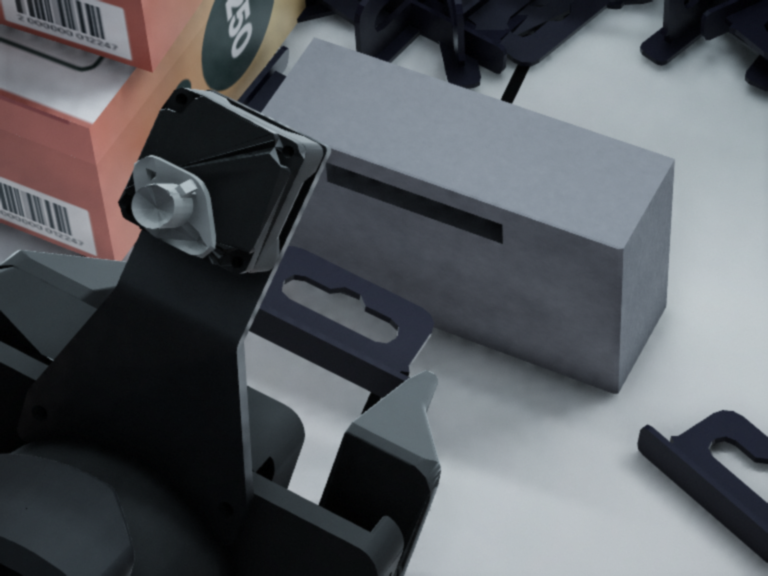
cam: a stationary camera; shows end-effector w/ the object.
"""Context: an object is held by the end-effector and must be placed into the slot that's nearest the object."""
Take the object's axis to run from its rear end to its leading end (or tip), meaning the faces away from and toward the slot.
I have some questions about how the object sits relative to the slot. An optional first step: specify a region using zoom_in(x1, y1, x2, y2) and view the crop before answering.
zoom_in(260, 80, 600, 420)
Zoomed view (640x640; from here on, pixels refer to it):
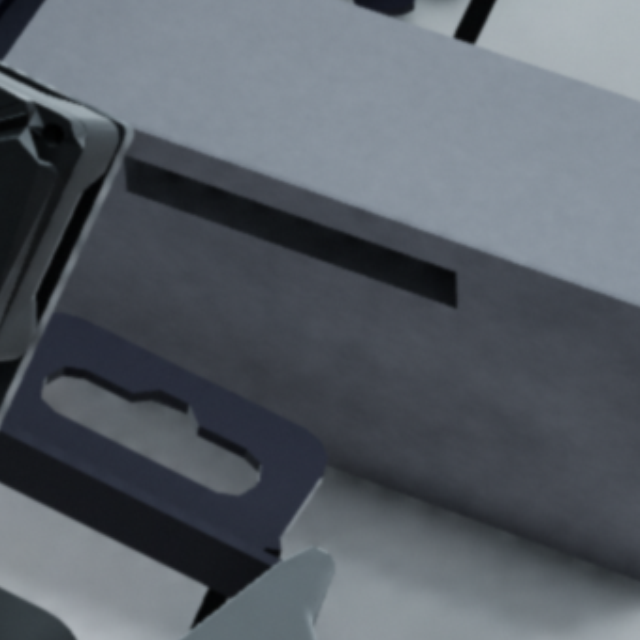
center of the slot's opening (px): [289, 231]
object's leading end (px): [191, 377]
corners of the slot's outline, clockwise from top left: [123, 154], [456, 272], [456, 308], [126, 191]
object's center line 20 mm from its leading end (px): [115, 483]
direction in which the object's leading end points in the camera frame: [0.45, -0.63, 0.63]
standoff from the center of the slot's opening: 2.81 cm
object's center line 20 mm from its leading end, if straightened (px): [115, 496]
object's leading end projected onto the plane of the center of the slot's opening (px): [293, 217]
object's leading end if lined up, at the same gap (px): [186, 390]

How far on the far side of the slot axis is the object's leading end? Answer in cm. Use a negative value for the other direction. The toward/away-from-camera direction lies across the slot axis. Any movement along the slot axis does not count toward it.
-0.30

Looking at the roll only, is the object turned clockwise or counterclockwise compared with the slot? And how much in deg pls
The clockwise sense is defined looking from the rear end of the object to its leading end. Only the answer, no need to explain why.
clockwise, 10 degrees

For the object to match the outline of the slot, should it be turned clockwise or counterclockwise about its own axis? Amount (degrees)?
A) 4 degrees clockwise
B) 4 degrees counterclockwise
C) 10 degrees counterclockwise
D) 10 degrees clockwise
C

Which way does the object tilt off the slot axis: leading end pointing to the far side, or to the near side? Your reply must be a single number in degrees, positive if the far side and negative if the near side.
6

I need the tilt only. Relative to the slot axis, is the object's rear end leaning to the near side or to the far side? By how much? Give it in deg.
near side, 6 degrees
